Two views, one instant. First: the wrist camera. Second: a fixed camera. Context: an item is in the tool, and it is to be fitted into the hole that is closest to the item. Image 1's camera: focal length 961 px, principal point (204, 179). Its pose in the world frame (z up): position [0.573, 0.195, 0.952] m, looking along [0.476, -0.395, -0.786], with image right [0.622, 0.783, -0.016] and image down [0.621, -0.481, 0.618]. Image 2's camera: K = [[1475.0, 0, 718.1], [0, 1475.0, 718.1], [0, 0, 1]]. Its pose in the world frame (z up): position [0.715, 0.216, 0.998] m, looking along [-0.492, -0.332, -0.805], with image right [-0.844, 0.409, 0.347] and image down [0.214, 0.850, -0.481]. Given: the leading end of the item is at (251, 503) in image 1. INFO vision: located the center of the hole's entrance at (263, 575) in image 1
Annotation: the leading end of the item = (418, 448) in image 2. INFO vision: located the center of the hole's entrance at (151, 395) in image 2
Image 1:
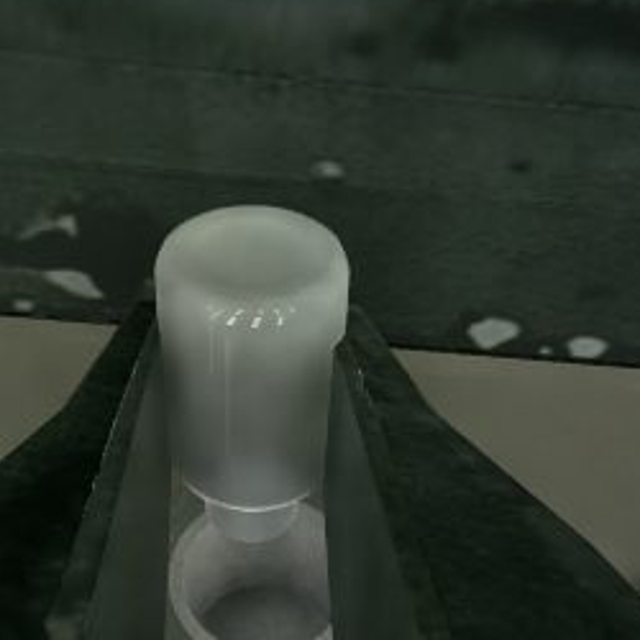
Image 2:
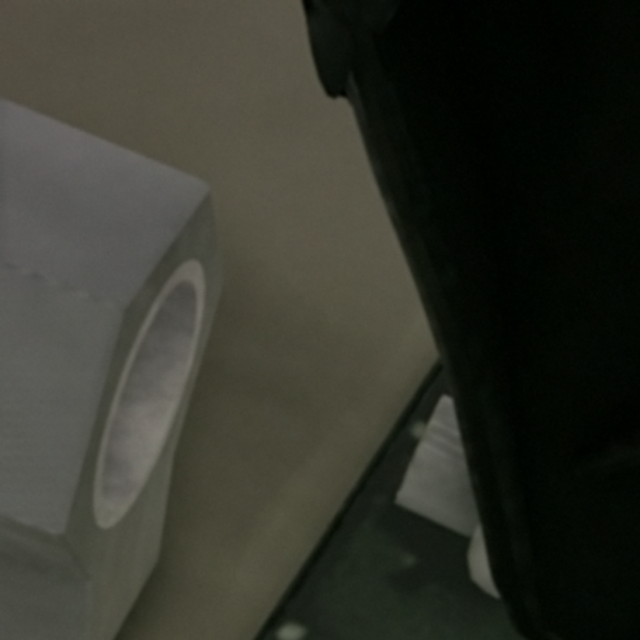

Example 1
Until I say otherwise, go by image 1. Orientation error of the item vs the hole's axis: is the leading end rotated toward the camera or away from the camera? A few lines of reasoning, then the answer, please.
If it were straight, the item would be seen about 33° from end-on
It's seen about 40° from end-on
Its tail end leans 40 - 33 = 7° away from the camera, so its leading end points toward the camera
Answer: toward
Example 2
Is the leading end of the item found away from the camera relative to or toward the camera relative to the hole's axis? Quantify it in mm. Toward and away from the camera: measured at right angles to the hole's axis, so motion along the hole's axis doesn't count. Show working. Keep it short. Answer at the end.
Image 1: leading end at (251, 503), hole at (263, 575)
Image 2: leading end at (418, 448), hole at (151, 395)
Let g be the gap along the axis, d the offset away from image 1's camera, and s the offset to the right in image 1
s ≈ -1.6 mm
In image 1 it looks 8.5 mm out along the axis: 0.49 g + 0.87 d + 0.01 s = 8.5
In image 2 it looks 25.0 mm out along the axis: 0.98 g + 0.16 d - 0.13 s = 25.0
Solving: g = 26.1 mm, d = -4.9 mm
Answer: toward, 4.9 mm
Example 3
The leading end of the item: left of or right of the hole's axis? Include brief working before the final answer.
Leading end at (251, 503), hole at (263, 575)
Gap along the axis ≈ 26.1 mm
Pushed straight in, it lands at (252, 607)
Its miss has a component of 10.9 px left
Scale that way ≈ 6.81 px/mm
Offset = 10.9 / 6.81 = 1.6 mm
Answer: left
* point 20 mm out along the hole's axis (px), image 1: (263, 496)
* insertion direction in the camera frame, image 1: [0.04, 0.79, 0.62]
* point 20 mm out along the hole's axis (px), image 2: (347, 469)
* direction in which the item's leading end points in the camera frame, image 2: [-0.88, -0.39, -0.28]
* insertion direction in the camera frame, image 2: [-0.92, -0.33, -0.20]
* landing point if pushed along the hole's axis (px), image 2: (160, 349)
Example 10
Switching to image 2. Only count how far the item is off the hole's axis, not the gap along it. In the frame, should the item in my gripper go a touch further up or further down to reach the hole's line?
down
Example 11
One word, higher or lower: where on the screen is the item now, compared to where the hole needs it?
higher
